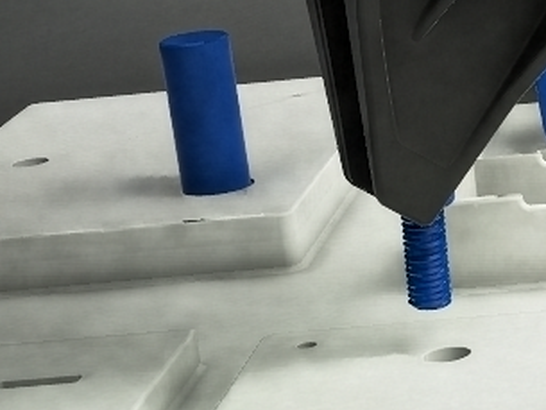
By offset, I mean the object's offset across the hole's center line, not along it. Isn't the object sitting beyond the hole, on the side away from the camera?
Yes
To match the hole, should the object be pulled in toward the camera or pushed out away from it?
Pulled in
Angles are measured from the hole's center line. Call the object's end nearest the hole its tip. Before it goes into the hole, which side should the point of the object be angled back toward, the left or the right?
It should be angled back toward the right.
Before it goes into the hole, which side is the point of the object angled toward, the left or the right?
It's angled toward the left.
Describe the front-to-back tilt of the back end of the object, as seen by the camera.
Leaning toward the camera
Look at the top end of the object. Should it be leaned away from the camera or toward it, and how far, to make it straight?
Away from the camera, 7 degrees
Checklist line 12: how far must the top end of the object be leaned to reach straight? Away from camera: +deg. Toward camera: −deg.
7°
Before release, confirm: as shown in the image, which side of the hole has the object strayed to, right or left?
Left
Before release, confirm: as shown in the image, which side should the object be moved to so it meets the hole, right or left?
Right
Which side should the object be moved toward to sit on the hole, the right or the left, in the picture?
right
